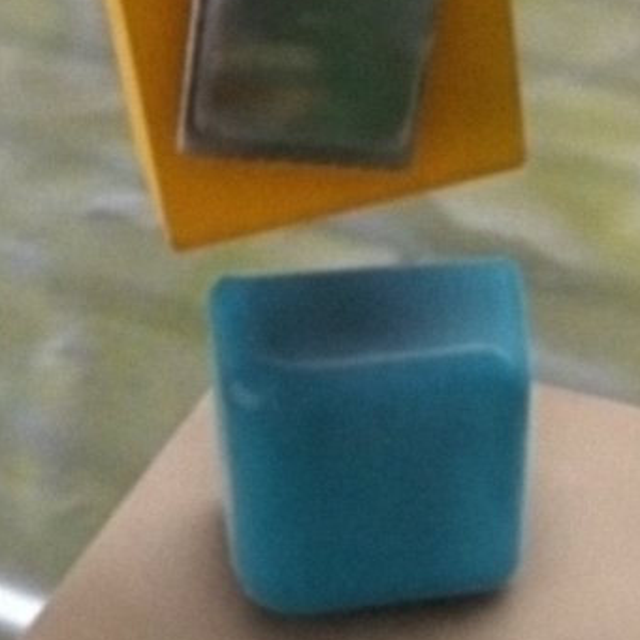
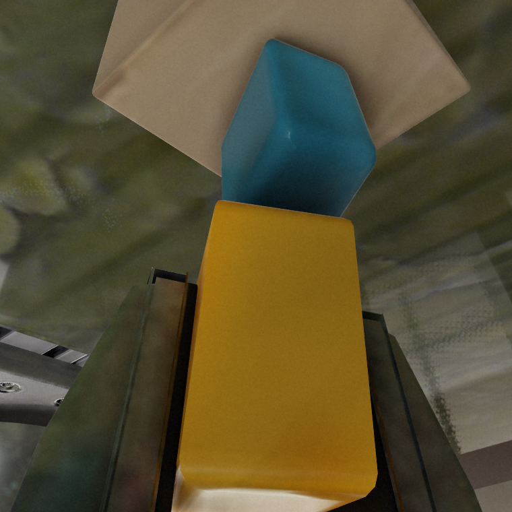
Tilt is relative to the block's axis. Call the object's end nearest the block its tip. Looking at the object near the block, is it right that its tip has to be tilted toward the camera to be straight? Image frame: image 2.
No
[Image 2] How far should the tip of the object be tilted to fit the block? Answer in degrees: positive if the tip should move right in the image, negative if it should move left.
-8°
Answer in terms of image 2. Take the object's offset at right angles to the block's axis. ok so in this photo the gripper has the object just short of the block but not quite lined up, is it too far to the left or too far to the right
too far to the left
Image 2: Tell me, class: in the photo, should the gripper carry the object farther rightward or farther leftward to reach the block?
It should carry it farther rightward.
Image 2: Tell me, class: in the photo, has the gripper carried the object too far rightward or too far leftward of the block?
It has carried it too far leftward.
